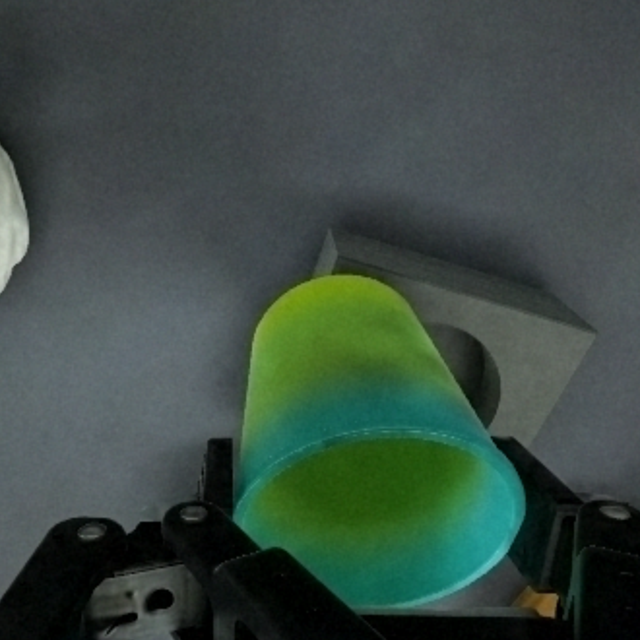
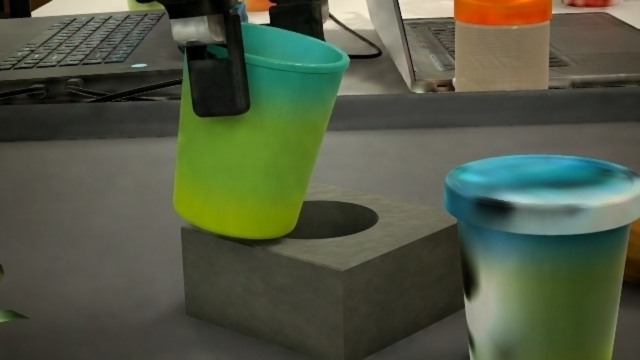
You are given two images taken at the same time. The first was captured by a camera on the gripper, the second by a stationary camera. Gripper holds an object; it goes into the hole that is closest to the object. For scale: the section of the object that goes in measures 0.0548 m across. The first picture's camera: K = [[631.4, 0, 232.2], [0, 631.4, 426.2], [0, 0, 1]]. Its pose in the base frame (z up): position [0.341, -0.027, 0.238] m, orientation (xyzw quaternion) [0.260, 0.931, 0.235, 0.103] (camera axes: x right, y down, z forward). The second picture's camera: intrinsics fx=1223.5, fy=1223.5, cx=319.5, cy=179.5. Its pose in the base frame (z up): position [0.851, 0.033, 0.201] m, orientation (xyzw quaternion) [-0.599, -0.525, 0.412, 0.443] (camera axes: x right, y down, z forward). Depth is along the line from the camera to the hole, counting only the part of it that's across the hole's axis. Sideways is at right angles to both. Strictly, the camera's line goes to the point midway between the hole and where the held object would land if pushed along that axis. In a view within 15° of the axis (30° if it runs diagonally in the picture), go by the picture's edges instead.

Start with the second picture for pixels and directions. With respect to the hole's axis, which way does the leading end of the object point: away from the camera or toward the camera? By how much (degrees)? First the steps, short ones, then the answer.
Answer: If it were straight, the object would be seen about 73° from end-on
It's seen about 70° from end-on
Its rear end leans 73 - 70 = 3° toward the camera, so its leading end points away from the camera
=> Away, 3 deg
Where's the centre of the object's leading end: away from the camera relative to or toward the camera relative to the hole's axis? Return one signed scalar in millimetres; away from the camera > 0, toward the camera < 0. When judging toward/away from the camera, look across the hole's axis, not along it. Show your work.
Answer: The second picture: leading end at [233, 216], hole at [313, 218]
The first picture: leading end at [333, 345], hole at [415, 400]
Let g be the gap along the axis, d the offset away from the second picture's camera, and s the offset to the right in the second picture
s ≈ -33.6 mm
In the second picture it looks 1.9 mm out along the axis: 0.95 g + 0.3 d + 0.01 s = 1.9
In the first picture it looks -16.7 mm across the axis (right is positive): 1.0 d + 0.04 s = -16.7
Solving: g = 7.2 mm, d = -15.4 mm
=> -15.4
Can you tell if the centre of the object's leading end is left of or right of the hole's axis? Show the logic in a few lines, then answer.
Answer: Leading end at [233, 216], hole at [313, 218]
Gap along the axis ≈ 7.1 mm
Pushed straight in, it lands at [234, 233]
Its miss has a component of 79.7 px left
Scale that way ≈ 2.37 px/mm
Offset = 79.7 / 2.37 = 33.6 mm
=> Left
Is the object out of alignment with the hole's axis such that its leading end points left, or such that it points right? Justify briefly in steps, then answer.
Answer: Leading end at [233, 216]
50 mm back along its center line: [256, 101]
If it were straight, that would be at [228, 98]
The difference has a component of 28.2 px right
At about 2.49 px/mm, that's 28.2 / 2.49 = 11.3 mm
Its rear end leans asin(11.3 / 50) = 13° that way, so its leading end points left
=> Left
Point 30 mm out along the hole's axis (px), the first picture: [433, 445]
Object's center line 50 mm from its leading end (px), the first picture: [357, 457]
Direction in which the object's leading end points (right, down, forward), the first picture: [0.00, -0.67, 0.74]
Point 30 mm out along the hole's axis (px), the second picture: [311, 151]
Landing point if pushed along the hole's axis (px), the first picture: [332, 336]
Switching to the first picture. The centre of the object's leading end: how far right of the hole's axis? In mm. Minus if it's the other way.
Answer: -19.6
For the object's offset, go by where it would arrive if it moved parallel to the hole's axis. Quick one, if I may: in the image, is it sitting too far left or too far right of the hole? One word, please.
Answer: left
